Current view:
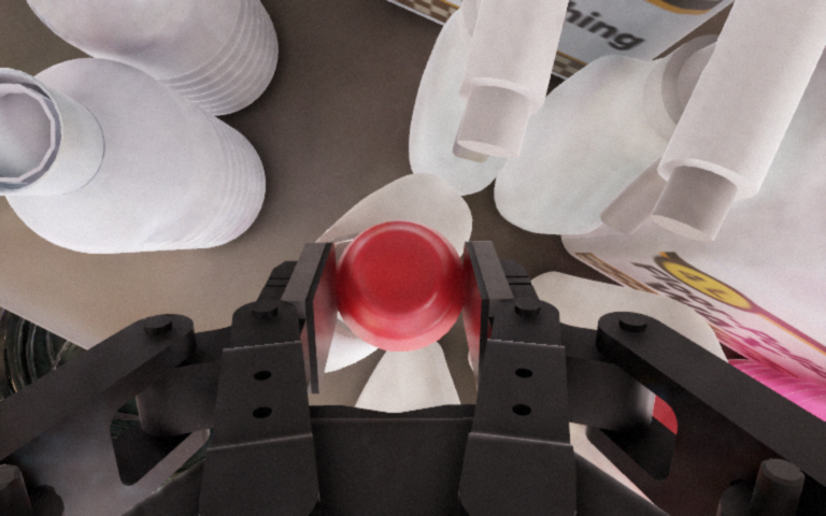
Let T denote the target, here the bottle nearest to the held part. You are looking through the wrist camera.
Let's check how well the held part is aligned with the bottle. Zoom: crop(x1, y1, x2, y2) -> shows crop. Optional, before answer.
crop(240, 130, 570, 460)
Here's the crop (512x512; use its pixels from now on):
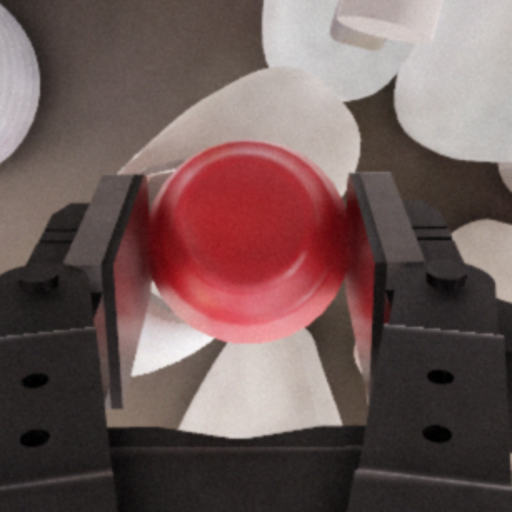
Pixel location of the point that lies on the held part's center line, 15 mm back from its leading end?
[246, 231]
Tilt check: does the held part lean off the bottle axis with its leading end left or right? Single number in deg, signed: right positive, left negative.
1
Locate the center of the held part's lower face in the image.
[248, 240]
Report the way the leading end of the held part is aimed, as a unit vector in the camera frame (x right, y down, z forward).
[0.00, 0.14, 0.99]
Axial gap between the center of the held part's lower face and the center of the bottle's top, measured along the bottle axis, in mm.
Can't tell exactly when looking along the axis: roughly 0 to 15 mm. A side view would settle it.
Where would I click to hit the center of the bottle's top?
[187, 234]
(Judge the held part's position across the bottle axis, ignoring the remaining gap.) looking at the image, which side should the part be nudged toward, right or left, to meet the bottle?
left
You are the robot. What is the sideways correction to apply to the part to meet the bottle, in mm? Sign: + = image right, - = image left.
-11 mm
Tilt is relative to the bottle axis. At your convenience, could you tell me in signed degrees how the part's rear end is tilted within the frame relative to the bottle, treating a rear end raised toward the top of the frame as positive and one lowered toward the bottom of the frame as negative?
+10°
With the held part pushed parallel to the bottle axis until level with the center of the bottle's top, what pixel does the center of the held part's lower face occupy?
[248, 237]
